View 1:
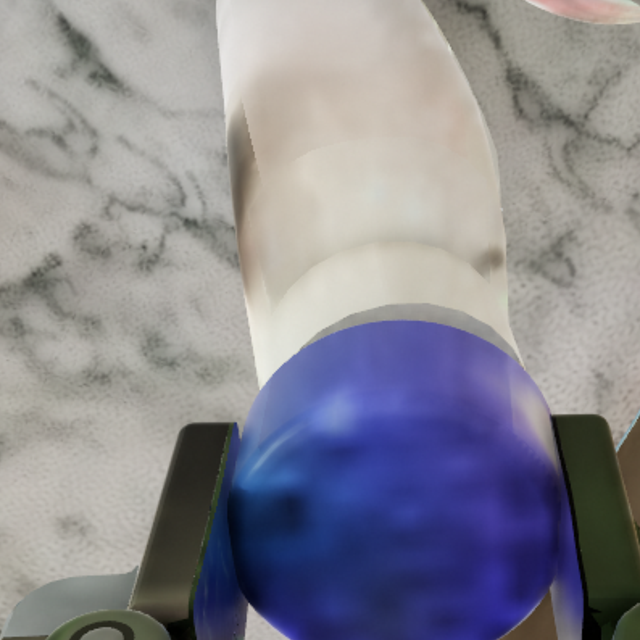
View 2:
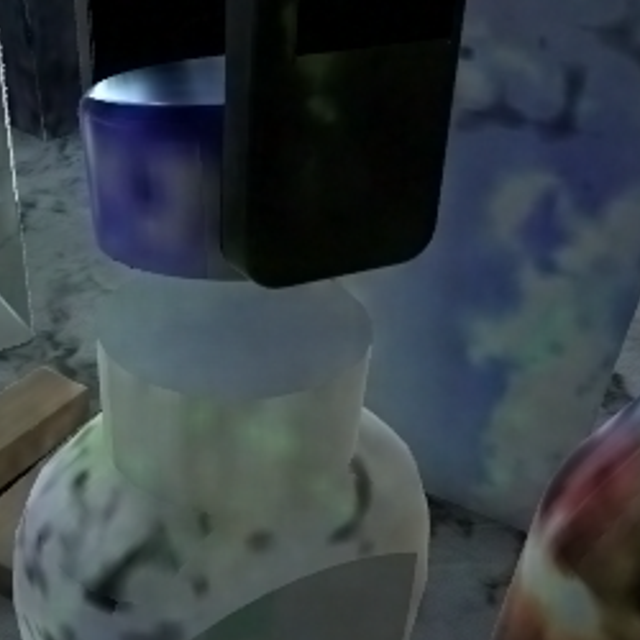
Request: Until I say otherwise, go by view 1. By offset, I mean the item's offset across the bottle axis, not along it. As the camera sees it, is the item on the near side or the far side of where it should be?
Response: the near side

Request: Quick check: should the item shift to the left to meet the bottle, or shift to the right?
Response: It should shift to the right.

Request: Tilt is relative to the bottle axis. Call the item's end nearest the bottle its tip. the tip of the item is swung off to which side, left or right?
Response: right
